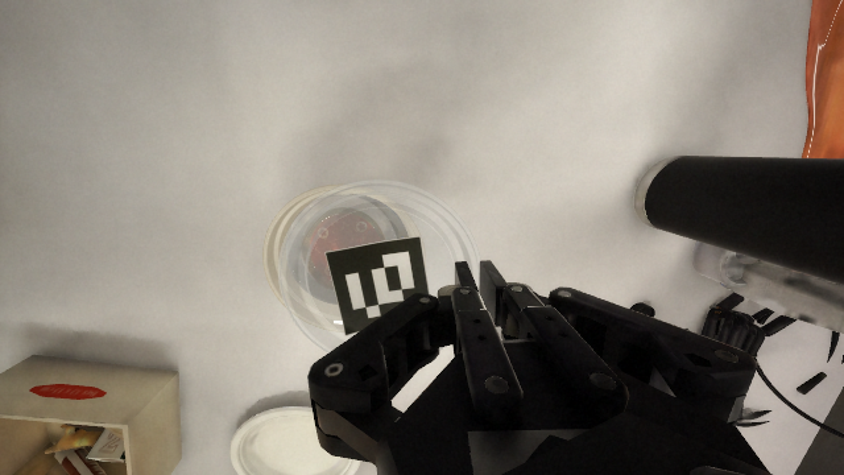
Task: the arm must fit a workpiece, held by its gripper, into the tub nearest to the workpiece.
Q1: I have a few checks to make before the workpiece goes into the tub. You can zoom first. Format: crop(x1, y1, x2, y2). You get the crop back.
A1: crop(130, 35, 570, 475)
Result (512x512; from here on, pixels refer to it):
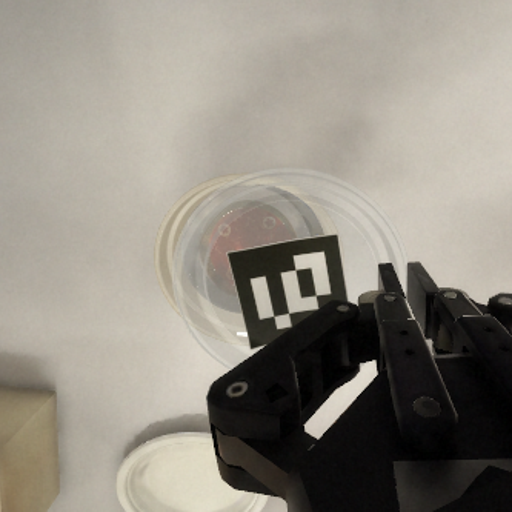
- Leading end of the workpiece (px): (294,282)
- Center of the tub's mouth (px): (251,268)
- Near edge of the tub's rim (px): (272,182)
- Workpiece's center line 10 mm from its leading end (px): (291,290)
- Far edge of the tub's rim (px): (234,341)
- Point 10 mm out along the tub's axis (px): (249,275)
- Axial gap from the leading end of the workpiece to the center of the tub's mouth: 30 mm
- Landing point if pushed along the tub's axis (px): (296,260)

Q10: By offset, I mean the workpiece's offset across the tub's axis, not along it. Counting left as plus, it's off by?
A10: -25 mm

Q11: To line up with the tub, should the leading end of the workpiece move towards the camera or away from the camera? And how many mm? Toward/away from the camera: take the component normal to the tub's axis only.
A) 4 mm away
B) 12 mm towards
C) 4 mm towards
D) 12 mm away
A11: D

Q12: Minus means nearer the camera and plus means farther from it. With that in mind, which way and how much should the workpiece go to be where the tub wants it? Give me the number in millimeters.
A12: +12 mm

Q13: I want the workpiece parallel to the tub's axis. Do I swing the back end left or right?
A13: Right

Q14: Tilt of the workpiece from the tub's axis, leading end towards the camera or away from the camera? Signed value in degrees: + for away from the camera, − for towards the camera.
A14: +1
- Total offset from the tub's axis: 28 mm
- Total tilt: 4°
